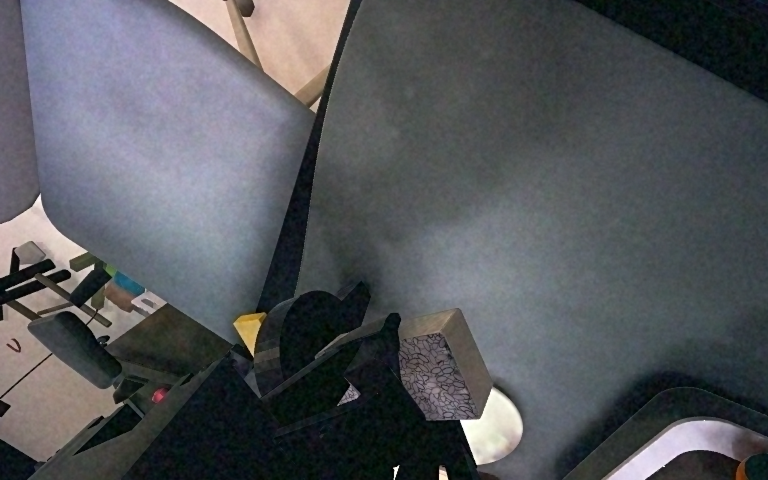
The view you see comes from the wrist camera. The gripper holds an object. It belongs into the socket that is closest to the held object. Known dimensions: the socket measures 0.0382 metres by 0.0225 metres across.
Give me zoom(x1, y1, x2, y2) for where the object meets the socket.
zoom(270, 180, 550, 460)
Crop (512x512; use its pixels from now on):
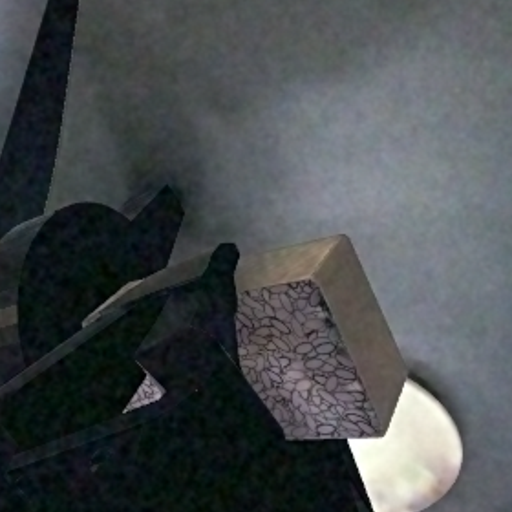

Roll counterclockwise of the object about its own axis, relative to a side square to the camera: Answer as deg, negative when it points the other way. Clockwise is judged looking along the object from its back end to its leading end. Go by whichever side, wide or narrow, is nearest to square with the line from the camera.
29

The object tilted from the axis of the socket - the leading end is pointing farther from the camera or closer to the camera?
farther

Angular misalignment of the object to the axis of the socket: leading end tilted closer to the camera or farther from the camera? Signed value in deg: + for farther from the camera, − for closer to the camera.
7

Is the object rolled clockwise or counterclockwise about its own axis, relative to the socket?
clockwise

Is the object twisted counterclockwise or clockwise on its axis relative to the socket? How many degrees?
14 degrees clockwise

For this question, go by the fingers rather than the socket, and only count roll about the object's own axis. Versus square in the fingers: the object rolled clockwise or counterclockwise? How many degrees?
14 degrees clockwise

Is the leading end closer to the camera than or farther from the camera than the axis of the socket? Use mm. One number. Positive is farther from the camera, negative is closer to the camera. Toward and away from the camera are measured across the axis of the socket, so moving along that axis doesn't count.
-4.3

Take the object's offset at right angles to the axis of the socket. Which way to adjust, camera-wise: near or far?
Far.

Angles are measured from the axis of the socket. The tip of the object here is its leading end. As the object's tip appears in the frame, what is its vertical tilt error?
Tip tilted up
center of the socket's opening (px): (110, 315)
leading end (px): (131, 359)
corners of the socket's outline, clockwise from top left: (92, 243), (155, 334), (128, 391), (57, 293)
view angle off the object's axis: 44 degrees
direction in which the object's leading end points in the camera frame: [-0.77, 0.31, 0.56]
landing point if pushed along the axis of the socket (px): (108, 364)
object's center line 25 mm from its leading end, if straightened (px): (204, 344)
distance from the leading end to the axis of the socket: 14.0 mm
